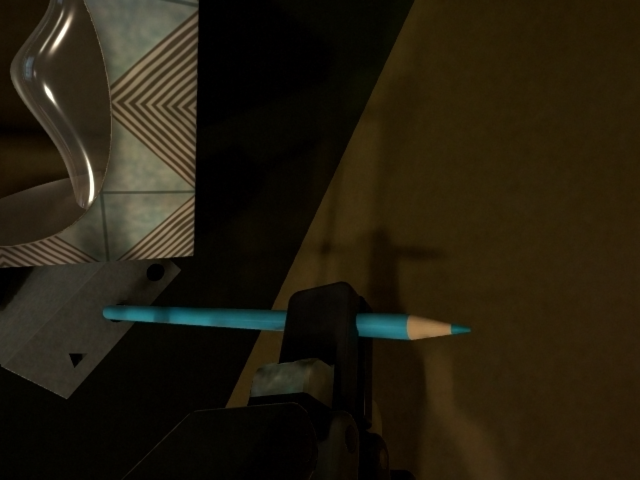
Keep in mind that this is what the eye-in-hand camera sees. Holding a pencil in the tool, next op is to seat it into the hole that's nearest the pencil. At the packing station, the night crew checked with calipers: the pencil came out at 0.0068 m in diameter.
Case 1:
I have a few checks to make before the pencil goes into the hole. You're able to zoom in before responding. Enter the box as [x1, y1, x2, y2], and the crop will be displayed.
[60, 280, 160, 380]
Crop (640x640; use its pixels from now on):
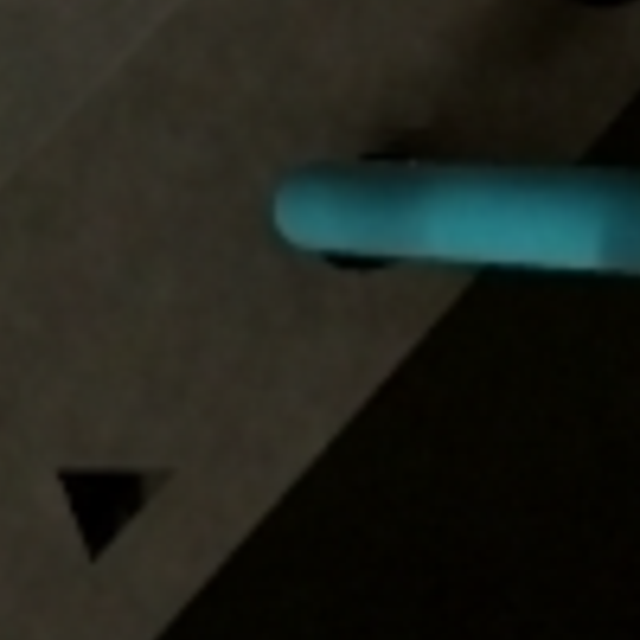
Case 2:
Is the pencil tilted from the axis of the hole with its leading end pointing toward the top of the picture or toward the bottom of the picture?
down
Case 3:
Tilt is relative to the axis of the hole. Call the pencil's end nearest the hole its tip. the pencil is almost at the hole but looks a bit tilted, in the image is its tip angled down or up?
its tip is angled down.
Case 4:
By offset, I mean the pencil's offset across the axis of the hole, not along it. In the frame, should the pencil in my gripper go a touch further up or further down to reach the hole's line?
down
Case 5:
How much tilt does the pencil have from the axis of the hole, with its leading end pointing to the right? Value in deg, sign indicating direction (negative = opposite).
-11.9
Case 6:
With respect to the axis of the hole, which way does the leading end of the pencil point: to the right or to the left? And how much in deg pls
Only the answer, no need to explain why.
left, 11.9°
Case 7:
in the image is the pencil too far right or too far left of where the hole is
too far left
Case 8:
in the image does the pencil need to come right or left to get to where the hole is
right
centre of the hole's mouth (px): (373, 212)
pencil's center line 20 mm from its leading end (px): (455, 211)
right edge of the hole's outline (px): (437, 196)
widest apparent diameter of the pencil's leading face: 93 px
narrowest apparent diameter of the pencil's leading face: 84 px
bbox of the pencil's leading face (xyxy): [268, 160, 356, 249]
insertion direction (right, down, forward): [-0.70, -0.15, 0.70]
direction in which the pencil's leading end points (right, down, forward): [-0.82, 0.08, 0.57]
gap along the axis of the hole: 2.0 mm
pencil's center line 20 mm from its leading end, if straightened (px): (405, 281)
